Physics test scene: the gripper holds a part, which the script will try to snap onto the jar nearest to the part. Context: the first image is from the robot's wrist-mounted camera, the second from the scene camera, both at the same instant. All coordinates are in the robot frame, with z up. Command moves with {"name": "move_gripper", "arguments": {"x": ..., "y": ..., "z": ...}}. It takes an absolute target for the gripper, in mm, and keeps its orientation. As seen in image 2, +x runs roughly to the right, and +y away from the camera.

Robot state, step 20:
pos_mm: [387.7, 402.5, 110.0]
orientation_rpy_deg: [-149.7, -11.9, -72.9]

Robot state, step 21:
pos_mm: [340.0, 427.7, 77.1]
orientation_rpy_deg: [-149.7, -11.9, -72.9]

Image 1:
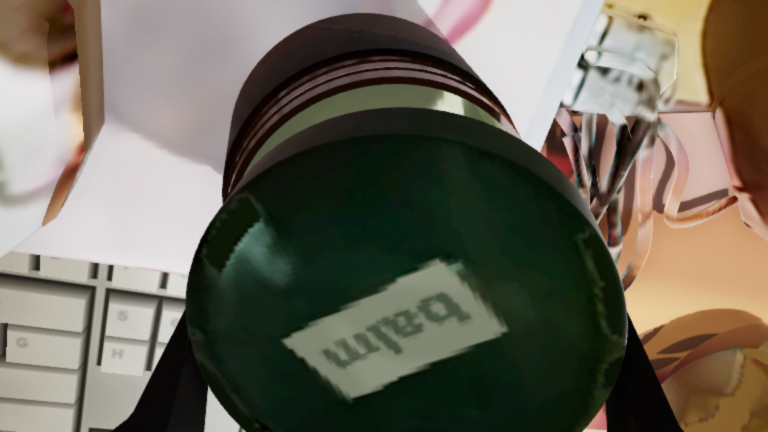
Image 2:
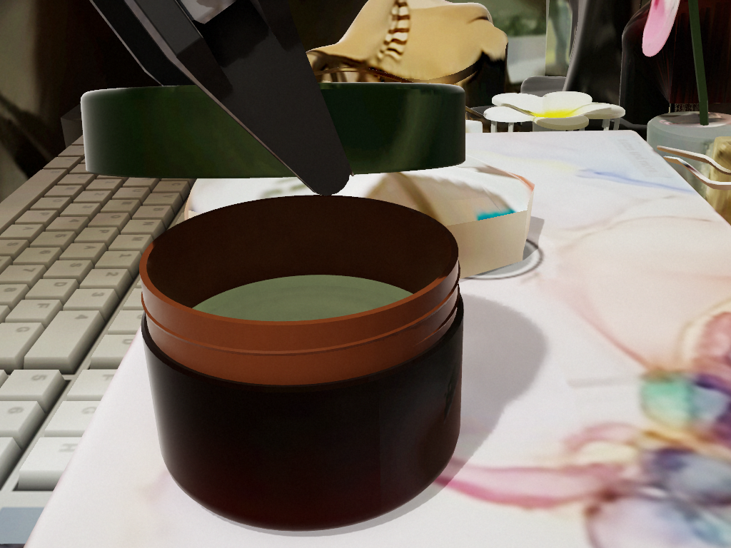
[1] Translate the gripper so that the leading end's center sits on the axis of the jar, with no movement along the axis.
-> {"name": "move_gripper", "arguments": {"x": 343.3, "y": 428.9, "z": 77.1}}
